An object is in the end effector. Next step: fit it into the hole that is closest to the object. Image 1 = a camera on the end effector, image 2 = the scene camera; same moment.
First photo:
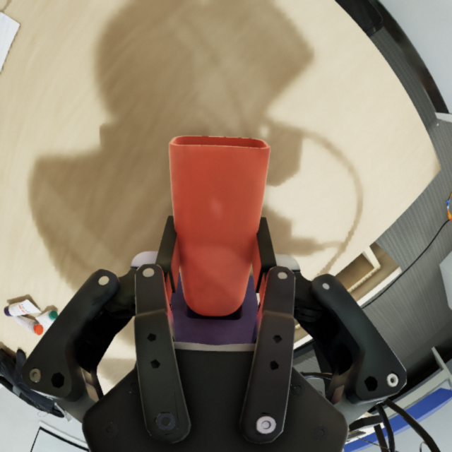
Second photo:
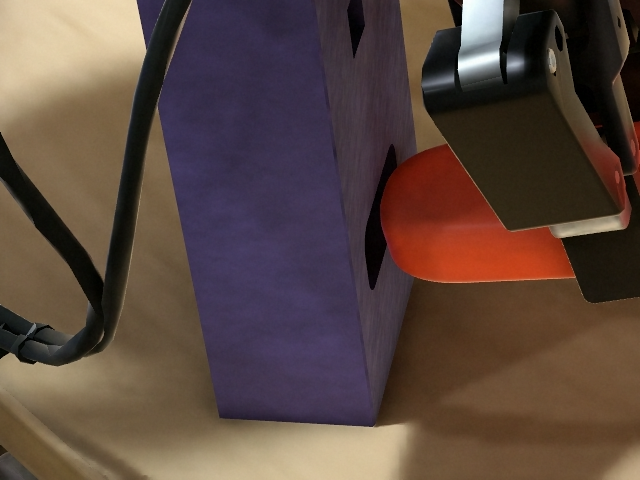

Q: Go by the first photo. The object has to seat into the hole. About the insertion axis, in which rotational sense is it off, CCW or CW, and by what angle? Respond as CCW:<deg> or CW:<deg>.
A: CCW:2
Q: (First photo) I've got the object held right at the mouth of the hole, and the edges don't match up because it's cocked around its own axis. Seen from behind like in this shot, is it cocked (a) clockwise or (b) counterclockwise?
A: b
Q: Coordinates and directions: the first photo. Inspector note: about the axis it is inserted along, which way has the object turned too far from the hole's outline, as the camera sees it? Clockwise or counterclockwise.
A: counterclockwise
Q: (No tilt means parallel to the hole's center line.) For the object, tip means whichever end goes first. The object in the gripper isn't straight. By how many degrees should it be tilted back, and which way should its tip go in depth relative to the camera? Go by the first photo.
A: 8°, tip toward the camera
